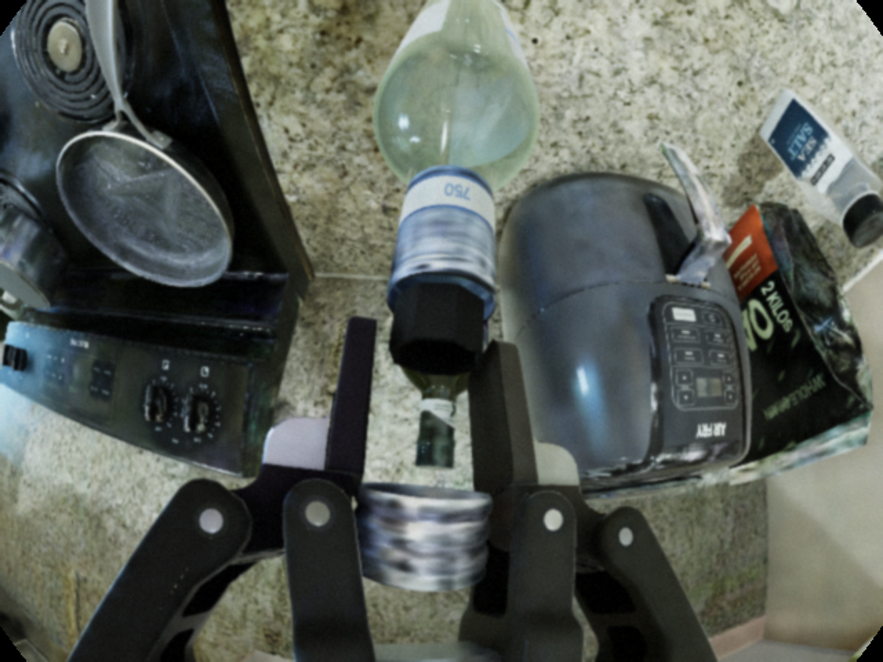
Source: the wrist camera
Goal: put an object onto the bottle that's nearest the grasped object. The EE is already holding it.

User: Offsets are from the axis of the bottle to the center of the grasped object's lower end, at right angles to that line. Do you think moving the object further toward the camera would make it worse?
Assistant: Yes

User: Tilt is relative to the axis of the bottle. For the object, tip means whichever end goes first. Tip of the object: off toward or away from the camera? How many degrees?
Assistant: Toward, 8°

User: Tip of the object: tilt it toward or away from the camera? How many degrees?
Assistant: Away, 8°
